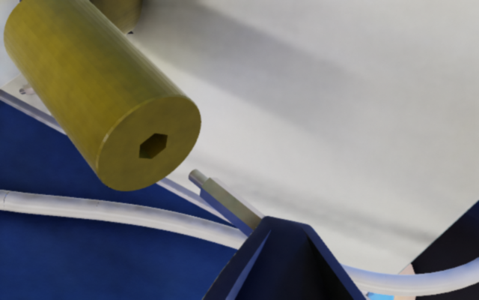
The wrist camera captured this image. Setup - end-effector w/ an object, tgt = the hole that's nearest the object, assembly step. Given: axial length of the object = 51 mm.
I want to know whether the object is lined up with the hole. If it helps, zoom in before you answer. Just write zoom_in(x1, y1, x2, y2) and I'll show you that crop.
zoom_in(90, 80, 280, 270)
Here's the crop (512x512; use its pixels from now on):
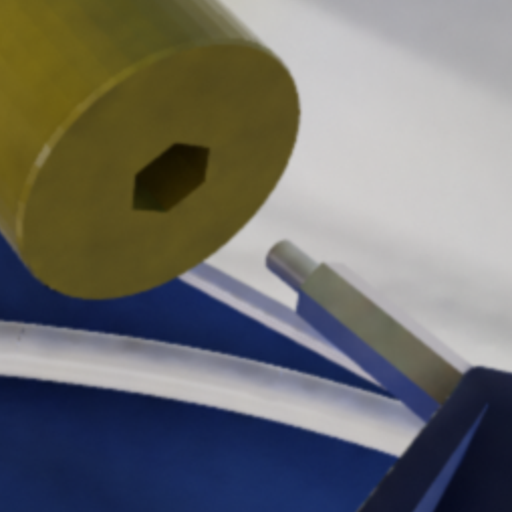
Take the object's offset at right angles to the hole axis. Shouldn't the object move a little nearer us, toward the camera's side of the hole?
No
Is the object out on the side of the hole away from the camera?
No
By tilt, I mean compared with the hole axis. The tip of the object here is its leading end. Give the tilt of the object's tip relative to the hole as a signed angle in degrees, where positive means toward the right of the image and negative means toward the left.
-7.4°
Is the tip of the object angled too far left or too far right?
Too far left
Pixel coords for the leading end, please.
(276, 253)
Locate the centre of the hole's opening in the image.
(171, 178)
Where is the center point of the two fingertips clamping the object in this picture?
(499, 434)
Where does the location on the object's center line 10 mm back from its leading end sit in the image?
(361, 322)
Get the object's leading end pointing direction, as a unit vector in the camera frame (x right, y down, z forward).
[-0.72, -0.52, 0.46]
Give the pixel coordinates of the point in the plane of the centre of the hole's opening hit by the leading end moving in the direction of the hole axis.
(183, 149)
